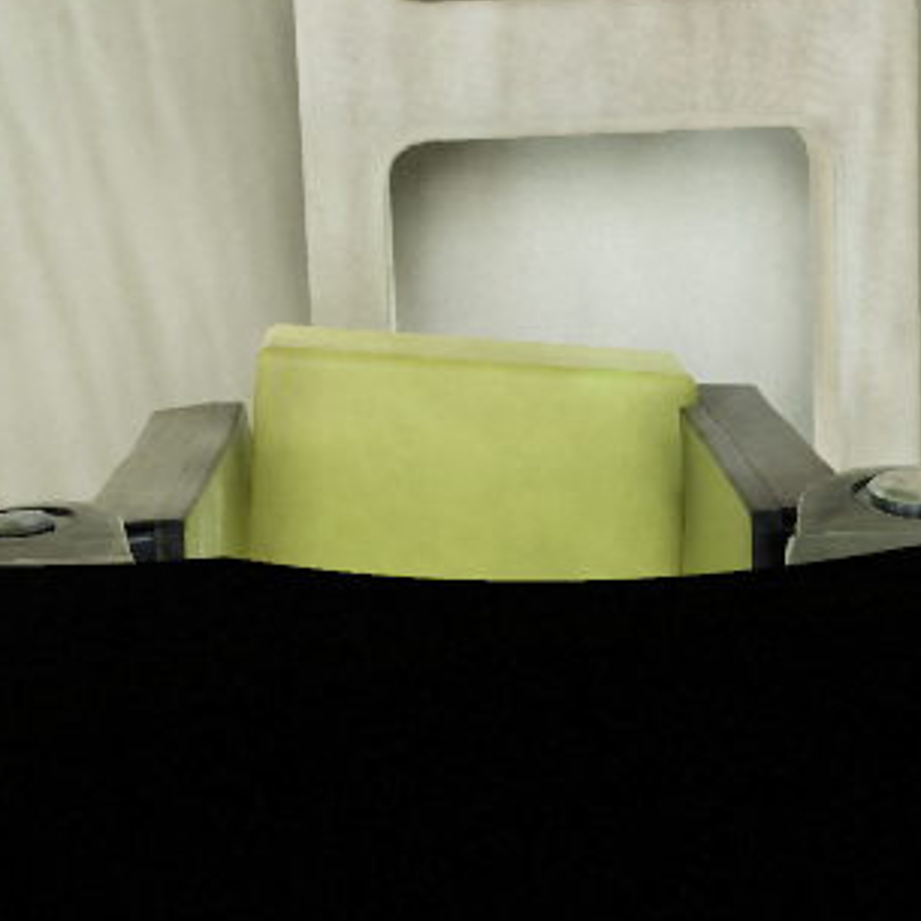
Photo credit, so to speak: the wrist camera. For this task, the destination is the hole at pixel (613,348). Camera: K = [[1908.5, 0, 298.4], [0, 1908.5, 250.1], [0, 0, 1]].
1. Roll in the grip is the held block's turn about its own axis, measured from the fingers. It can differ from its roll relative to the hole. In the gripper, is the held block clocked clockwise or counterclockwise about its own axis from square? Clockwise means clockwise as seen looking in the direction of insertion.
Clockwise

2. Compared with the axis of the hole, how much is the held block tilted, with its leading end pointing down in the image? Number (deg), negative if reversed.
-0.2

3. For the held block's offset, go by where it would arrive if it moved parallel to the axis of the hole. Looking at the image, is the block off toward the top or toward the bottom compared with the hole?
It's off toward the bottom of the image.

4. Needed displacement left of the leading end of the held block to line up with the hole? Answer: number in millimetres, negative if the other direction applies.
-13.7

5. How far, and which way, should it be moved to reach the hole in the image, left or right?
13.7 mm right

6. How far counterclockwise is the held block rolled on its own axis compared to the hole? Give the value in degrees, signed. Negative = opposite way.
-6.1
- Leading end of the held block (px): [458, 535]
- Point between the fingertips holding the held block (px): [459, 524]
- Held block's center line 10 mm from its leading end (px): [461, 574]
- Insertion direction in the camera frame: [0.08, -0.13, 0.99]
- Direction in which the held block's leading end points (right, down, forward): [0.06, -0.14, 0.99]
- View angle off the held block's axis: 16.3 degrees
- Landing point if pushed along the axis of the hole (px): [456, 457]
